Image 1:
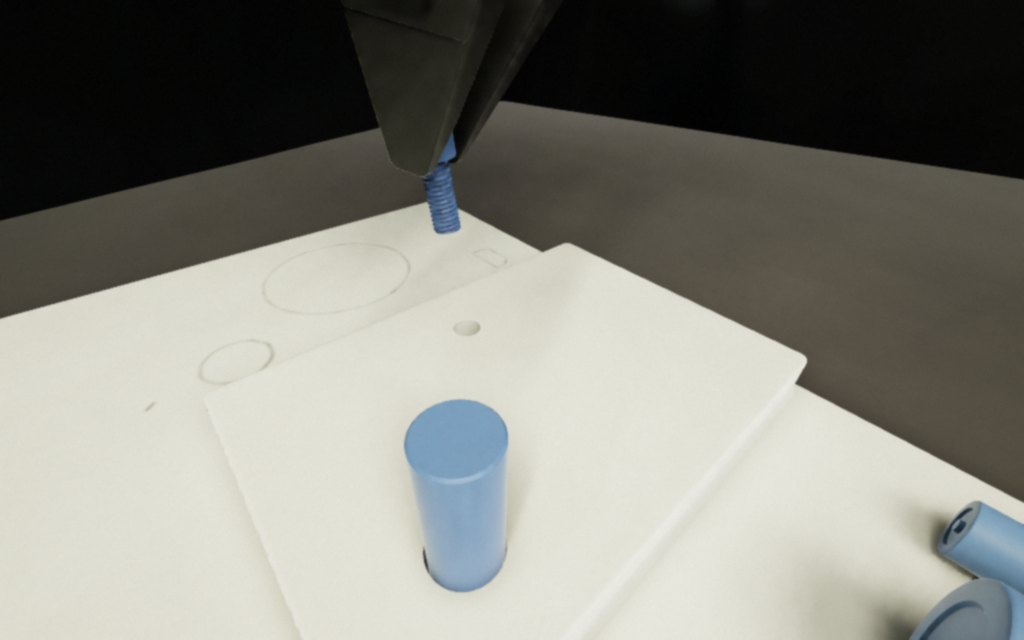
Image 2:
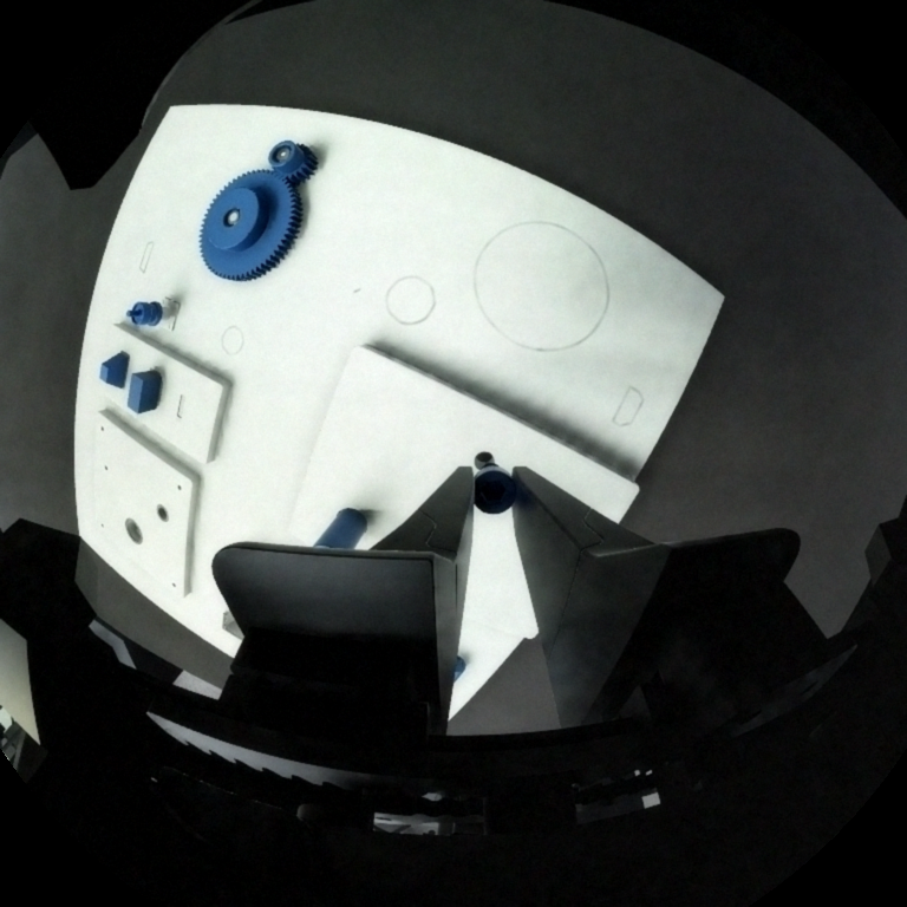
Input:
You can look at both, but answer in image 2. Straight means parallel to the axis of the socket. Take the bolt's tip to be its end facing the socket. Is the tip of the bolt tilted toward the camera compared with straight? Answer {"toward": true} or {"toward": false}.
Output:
{"toward": false}
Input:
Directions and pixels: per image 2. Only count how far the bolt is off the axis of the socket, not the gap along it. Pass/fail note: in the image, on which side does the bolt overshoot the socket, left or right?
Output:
Right
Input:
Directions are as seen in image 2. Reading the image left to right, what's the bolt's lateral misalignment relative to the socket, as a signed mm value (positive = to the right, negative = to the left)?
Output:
+2.1 mm
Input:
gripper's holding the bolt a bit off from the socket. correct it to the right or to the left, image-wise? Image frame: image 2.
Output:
to the left
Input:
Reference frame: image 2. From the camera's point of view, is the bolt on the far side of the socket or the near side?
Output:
The near side
